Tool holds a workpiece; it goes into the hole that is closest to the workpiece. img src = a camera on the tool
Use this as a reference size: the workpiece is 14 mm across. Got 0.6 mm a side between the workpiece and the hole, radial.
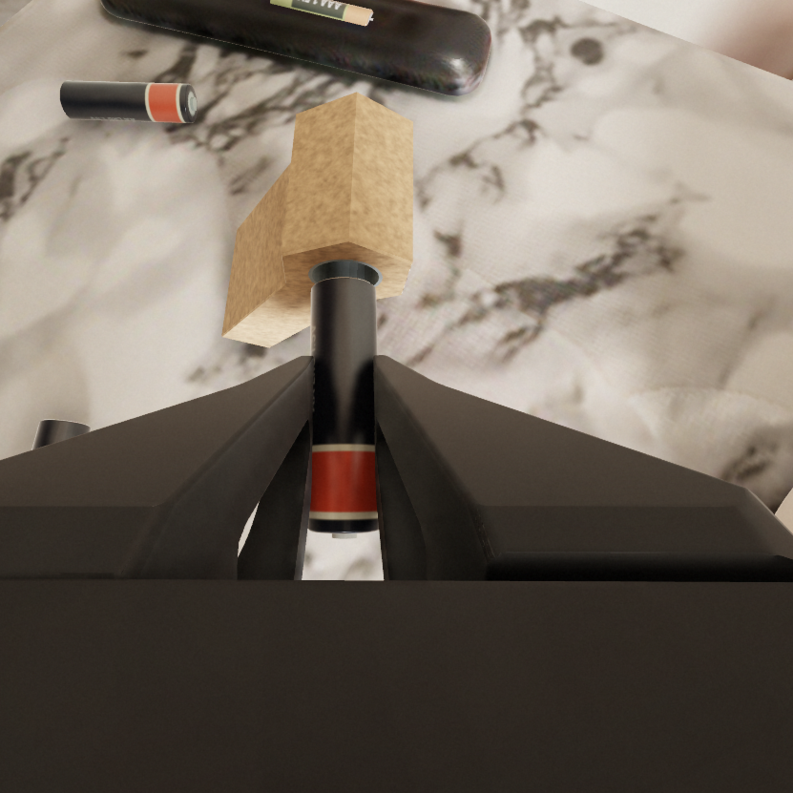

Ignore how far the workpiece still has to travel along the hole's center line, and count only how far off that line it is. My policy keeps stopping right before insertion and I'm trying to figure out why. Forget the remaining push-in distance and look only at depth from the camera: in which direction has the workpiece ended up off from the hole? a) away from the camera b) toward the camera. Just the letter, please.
b
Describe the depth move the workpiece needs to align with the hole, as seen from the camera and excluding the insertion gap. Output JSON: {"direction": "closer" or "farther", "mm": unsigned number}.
{"direction": "farther", "mm": 4.9}
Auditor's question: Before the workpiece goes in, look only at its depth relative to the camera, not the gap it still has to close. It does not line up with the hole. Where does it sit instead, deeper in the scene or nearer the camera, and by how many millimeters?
Nearer the camera, 4.9 mm
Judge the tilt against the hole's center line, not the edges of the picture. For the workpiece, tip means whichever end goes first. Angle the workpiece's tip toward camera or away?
away
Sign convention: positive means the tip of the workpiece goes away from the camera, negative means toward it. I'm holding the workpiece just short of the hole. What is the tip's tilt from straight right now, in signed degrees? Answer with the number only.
-4
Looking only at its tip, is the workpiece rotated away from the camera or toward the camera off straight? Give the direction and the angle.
Toward the camera, 4°
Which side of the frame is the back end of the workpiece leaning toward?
Right
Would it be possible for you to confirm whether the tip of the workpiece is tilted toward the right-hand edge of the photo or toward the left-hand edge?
It is tilted toward the left-hand edge.
